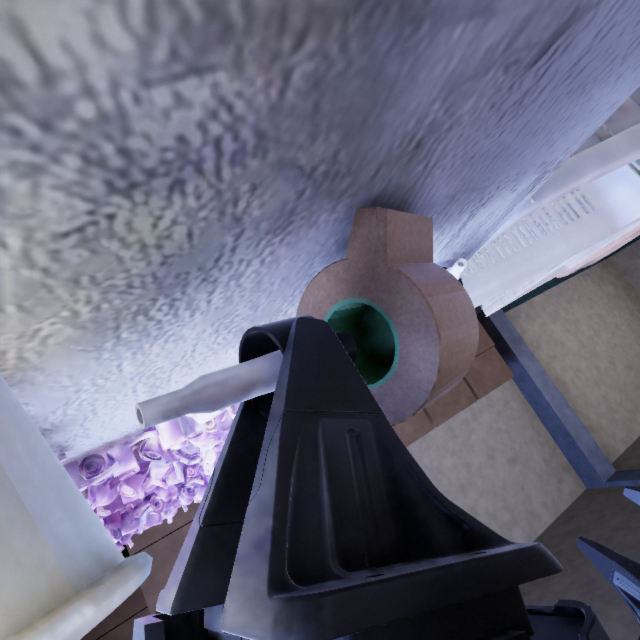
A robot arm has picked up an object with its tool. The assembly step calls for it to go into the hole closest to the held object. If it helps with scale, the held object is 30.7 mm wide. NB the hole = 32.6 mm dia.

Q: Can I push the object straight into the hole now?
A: No. Swing the object's back end 11 degrees nearer to the camera, pivoting on its leading end. Then guide it straight in.
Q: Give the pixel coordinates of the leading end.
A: (344, 348)
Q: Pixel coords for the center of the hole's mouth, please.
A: (357, 344)
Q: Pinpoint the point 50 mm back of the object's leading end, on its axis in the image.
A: (220, 389)
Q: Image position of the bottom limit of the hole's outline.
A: (370, 384)
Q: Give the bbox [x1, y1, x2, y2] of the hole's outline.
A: [324, 302, 394, 385]
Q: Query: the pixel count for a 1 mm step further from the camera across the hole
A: 2.1
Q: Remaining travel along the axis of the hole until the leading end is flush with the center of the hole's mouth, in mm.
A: 9 mm
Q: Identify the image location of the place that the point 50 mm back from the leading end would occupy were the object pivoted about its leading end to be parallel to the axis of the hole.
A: (237, 381)
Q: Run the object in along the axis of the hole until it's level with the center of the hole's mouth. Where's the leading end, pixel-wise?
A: (357, 344)
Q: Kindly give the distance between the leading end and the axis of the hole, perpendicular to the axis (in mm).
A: 0 mm
